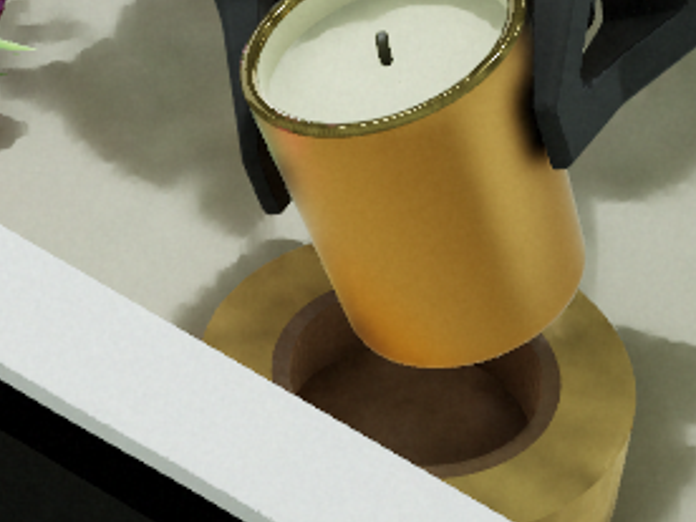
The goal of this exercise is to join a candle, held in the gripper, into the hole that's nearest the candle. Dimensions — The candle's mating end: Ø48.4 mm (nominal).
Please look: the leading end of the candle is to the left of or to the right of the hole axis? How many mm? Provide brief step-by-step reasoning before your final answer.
Lower end at (468,286), hole at (415,373)
Gap along the axis ≈ 24.5 mm
Pushed straight in, it lands at (455,376)
Its miss has a component of 39.6 px to the right
Scale that way ≈ 5.03 px/mm
Offset = 39.6 / 5.03 = 7.9 mm
So: right, 7.9 mm
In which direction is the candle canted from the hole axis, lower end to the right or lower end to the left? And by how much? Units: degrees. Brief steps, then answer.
Lower end at (468,286)
50 mm back along its center line: (398,88)
If it were straight, that would be at (497,80)
The difference has a component of 97.1 px to the left
At about 5.62 px/mm, that's 97.1 / 5.62 = 17.3 mm
Its back end leans asin(17.3 / 50) = 20° that way, so its lower end points to the right
So: right, 20°
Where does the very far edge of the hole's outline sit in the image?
(427,287)
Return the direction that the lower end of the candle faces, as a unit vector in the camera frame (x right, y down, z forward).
[0.35, 0.65, 0.68]
